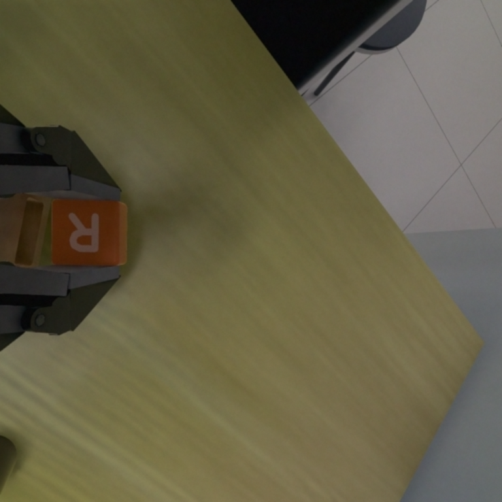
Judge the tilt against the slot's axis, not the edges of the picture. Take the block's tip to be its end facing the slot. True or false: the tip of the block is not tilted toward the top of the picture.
True

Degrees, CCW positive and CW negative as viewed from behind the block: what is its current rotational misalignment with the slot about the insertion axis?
4°

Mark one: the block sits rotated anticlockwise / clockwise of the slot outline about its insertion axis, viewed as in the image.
anticlockwise

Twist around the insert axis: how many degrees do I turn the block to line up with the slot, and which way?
4°, clockwise

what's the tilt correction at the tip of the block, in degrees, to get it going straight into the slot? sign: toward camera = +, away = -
+4°

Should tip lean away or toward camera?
toward

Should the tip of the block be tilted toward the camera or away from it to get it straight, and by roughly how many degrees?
Toward the camera, 4°

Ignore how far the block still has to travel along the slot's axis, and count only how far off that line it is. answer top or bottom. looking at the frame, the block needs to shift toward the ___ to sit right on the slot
bottom

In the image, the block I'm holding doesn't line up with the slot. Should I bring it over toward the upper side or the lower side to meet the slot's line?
lower

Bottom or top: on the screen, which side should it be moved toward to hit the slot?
bottom
